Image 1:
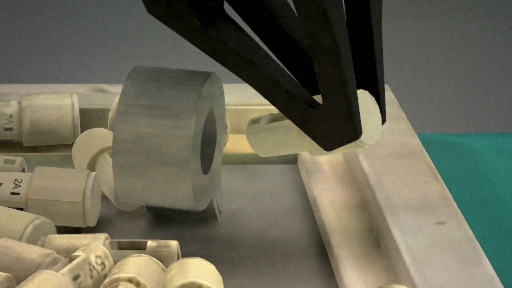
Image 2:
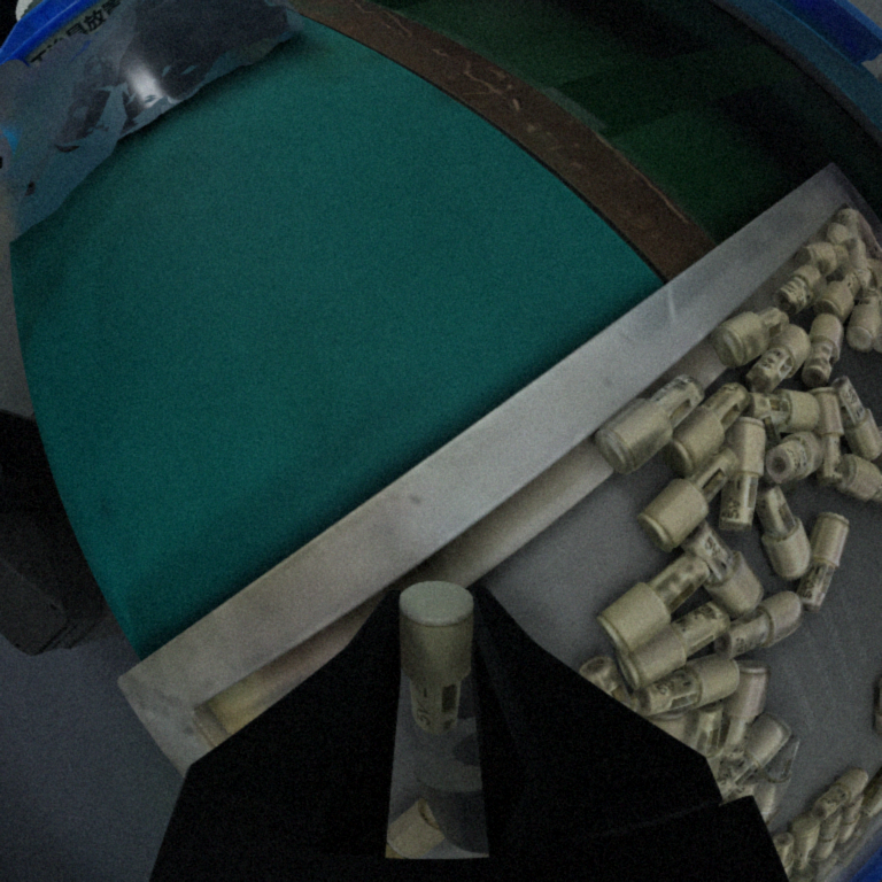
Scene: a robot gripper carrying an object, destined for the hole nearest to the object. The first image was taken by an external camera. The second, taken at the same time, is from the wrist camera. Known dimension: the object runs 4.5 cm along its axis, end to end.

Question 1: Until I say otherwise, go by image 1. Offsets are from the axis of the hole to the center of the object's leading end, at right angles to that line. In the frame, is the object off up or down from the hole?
up

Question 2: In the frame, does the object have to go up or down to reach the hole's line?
It has to go down in the frame.

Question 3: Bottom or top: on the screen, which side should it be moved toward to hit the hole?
bottom

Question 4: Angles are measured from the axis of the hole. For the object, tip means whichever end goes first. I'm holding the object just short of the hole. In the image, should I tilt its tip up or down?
Up

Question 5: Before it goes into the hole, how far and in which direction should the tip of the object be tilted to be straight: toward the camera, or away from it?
24.7° toward the camera

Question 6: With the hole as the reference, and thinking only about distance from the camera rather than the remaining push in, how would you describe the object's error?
Further from the camera than the target
